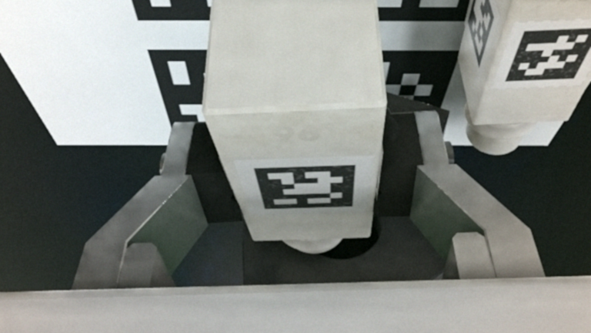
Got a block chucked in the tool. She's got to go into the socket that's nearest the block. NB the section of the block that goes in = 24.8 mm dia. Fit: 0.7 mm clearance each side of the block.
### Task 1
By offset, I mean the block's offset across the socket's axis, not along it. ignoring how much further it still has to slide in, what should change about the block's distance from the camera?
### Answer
make it farther

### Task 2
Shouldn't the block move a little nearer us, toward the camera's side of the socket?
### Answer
No

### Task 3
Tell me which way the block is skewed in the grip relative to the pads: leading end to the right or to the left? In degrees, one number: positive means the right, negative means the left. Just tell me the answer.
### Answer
0.0

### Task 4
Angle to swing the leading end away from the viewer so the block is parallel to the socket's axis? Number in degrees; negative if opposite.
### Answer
-4.8

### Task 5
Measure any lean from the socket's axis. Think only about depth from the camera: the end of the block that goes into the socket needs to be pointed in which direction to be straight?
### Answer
Toward the camera

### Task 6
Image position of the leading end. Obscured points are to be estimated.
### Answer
[314, 222]

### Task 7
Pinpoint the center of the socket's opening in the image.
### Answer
[340, 220]

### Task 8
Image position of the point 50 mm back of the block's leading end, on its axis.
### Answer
[304, 139]

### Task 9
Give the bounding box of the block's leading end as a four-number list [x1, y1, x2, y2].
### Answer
[281, 193, 347, 254]

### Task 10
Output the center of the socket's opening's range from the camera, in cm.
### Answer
17.4 cm

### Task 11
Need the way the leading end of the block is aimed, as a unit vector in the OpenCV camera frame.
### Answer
[0.07, 0.47, 0.88]

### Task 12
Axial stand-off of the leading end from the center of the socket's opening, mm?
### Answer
3.0 mm

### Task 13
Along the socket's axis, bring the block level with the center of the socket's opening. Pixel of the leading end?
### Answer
[314, 227]

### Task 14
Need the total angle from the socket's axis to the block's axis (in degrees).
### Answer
4.8°
